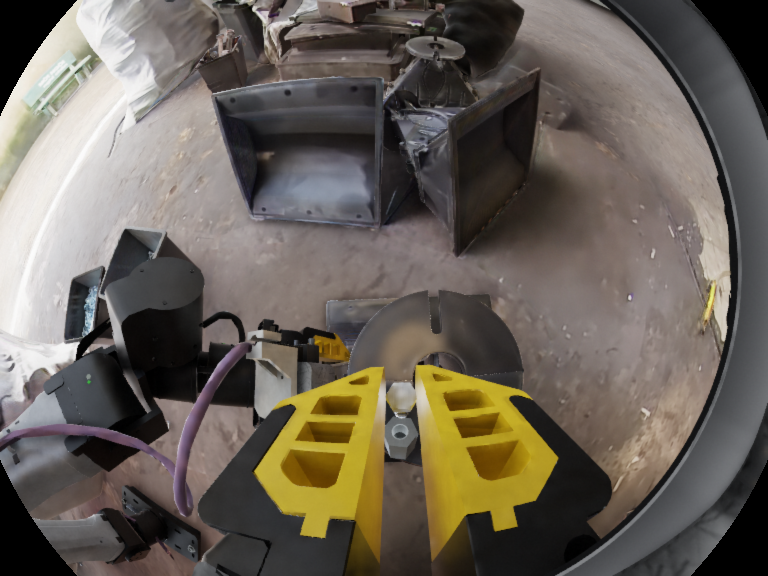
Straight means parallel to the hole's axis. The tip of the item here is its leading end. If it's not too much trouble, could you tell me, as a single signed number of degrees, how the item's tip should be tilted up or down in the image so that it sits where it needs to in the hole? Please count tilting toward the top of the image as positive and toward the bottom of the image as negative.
-3.3°

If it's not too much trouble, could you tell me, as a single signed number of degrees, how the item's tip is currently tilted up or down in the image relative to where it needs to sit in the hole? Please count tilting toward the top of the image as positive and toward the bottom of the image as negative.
+3.3°

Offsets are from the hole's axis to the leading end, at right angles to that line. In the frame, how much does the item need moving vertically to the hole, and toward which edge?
4.1 mm, toward the bottom edge

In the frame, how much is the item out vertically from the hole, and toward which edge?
4.1 mm, toward the top edge
